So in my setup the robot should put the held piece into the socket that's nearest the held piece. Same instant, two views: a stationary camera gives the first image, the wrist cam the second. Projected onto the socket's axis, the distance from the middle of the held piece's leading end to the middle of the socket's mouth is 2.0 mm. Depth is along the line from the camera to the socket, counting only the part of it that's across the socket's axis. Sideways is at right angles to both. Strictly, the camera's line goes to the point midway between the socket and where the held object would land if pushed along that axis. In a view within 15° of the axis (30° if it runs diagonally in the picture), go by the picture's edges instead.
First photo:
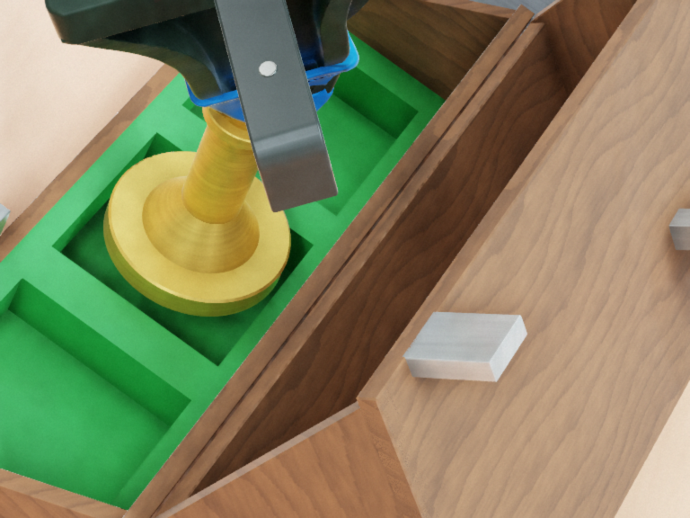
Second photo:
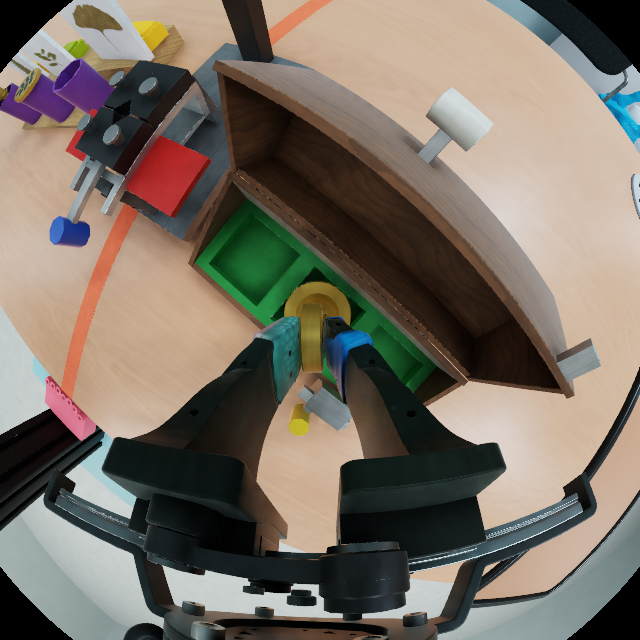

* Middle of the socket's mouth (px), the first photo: (186, 245)
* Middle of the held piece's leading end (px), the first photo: (194, 240)
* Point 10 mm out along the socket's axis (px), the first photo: (201, 219)
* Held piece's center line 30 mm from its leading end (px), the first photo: (229, 154)
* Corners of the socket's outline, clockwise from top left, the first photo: (156, 131), (314, 244), (218, 367), (50, 246)
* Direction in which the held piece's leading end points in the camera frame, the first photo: [-0.29, 0.58, 0.76]
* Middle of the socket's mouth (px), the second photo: (317, 314)
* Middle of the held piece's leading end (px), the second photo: (317, 313)
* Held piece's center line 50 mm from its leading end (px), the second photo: (313, 332)
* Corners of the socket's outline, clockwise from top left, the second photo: (314, 265), (366, 311), (321, 362), (269, 318)
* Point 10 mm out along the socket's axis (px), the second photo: (317, 316)
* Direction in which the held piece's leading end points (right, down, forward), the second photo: [0.03, -0.19, 0.98]
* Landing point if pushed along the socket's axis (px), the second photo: (317, 312)
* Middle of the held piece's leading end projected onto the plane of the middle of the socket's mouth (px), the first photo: (191, 245)

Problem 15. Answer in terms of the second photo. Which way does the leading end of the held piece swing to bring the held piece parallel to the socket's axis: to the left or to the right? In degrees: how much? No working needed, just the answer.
Left, 1°

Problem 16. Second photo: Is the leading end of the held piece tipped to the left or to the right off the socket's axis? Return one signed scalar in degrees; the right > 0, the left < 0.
+1

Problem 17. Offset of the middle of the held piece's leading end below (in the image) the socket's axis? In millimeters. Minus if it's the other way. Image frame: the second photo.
-1.2

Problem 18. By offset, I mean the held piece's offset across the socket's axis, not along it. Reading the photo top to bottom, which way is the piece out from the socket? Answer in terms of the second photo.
Toward the top

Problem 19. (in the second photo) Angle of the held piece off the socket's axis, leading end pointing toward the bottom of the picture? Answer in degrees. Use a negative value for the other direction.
-4

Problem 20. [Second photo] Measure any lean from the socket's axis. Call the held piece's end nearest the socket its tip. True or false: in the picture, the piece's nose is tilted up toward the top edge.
True
